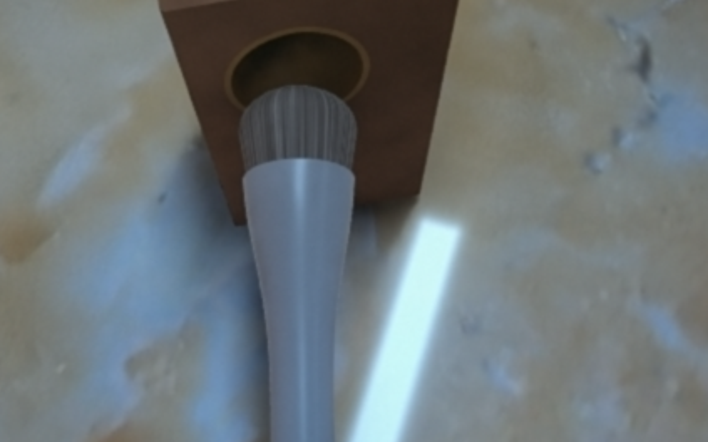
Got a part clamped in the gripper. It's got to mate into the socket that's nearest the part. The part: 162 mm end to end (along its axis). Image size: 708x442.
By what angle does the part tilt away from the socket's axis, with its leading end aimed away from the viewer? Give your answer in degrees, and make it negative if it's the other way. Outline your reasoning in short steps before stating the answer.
If it were straight, the part would be seen about 50° from end-on
It's seen about 60° from end-on
Its rear end leans 60 - 50 = 10° away from the viewer, so its leading end points toward the viewer
So: -10

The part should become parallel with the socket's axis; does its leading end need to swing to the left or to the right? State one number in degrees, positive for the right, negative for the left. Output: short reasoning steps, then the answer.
Leading end at x=297, y=94
30 mm back along its center line: x=300, y=295
If it were straight, that would be at x=333, y=279
The difference has a component of 36.3 px to the left
At about 7.47 px/mm, that's 36.3 / 7.47 = 4.9 mm
Its rear end leans asin(4.9 / 30) = 9° that way, so its leading end points to the right
So: -9

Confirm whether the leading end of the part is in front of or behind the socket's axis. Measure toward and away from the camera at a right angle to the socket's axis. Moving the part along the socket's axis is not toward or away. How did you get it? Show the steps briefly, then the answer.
Leading end at x=297, y=94, socket at x=297, y=78
Gap along the axis ≈ 0.7 mm
Pushed straight in, it lands at x=296, y=90
Its miss has a component of 11.5 px away from the viewer
Scale that way ≈ 4.86 px/mm
Offset = 11.5 / 4.86 = 2.4 mm
So: behind
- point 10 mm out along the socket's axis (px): x=308, y=136
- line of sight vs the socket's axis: 49°
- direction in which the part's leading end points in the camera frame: [-0.02, -0.99, 0.16]
